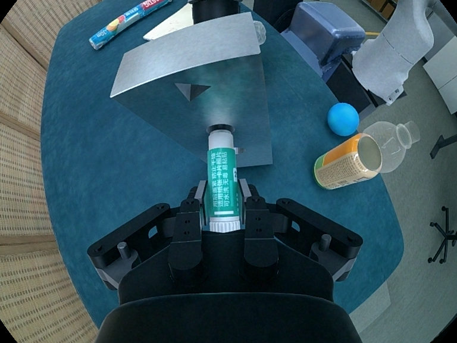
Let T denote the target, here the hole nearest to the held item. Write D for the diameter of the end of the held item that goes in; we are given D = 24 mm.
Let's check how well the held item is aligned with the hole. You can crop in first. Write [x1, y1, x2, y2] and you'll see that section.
[140, 100, 270, 230]
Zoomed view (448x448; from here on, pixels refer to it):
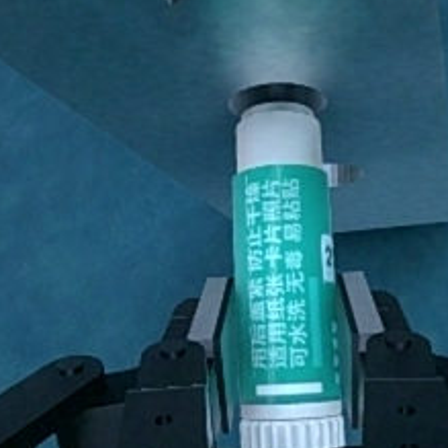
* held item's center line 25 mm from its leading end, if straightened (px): [280, 209]
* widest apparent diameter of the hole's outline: 98 px
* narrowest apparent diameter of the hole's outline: 41 px
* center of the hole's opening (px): [277, 104]
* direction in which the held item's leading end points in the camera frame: [-0.05, -0.98, 0.19]
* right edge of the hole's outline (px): [326, 103]
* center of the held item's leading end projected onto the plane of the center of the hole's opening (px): [277, 111]
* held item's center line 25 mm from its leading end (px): [281, 210]
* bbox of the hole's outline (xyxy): [228, 82, 326, 123]
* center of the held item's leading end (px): [277, 116]
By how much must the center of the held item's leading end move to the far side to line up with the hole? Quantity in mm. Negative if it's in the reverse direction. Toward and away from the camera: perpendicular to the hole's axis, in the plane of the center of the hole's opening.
-4.0
